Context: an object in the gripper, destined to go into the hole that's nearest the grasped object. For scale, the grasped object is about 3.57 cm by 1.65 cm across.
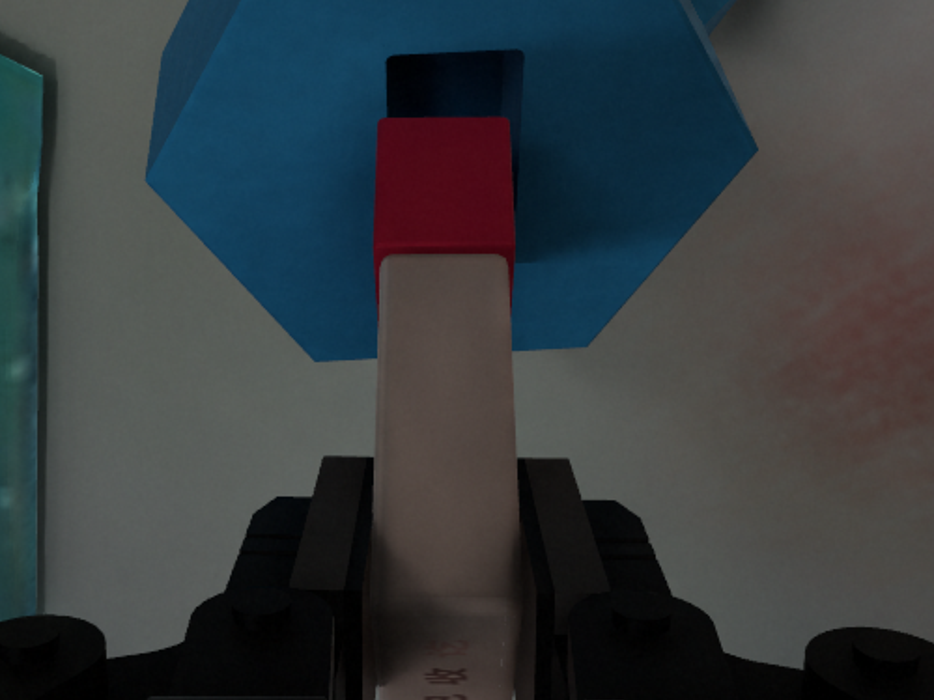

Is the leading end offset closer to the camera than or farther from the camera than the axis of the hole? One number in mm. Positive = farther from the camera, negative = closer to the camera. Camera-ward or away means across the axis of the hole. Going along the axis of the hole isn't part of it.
1

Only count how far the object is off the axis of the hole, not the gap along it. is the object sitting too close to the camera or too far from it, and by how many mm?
too far from the camera, 1 mm

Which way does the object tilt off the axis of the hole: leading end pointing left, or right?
right

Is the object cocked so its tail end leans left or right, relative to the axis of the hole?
left

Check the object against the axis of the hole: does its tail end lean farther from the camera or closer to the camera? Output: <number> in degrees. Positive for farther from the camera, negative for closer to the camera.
10

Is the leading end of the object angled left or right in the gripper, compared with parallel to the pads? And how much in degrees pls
0°

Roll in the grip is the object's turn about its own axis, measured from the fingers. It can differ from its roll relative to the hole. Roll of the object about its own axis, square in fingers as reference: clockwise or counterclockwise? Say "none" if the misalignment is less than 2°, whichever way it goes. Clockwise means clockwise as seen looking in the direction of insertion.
none

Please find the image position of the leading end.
(443, 208)

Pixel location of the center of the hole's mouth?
(453, 167)

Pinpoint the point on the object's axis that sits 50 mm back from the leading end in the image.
(445, 548)

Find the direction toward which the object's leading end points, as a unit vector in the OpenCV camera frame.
[0.02, -0.79, 0.62]

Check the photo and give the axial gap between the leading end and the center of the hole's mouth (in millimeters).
7 mm

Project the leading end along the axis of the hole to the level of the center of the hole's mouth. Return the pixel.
(438, 177)
